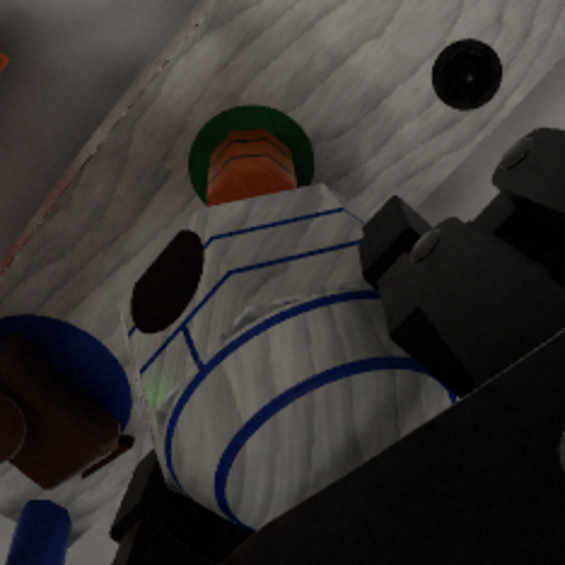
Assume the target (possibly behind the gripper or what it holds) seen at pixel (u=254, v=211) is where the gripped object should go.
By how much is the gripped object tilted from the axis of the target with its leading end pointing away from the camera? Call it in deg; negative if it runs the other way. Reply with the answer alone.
-10.5

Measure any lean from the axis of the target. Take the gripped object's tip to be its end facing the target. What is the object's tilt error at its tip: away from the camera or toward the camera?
The tip is off by 10.5° toward the camera.

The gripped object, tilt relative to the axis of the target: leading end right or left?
left

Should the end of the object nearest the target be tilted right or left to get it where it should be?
right

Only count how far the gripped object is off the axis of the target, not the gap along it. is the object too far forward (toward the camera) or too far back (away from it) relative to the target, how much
too far back, 2.5 mm

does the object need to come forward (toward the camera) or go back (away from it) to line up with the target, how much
forward, 2.5 mm
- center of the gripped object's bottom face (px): (265, 313)
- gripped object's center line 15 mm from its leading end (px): (306, 391)
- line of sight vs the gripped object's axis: 44.8°
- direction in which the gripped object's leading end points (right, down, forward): [-0.35, -0.55, 0.76]
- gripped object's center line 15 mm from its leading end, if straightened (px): (270, 380)
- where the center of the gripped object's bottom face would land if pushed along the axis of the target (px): (259, 224)
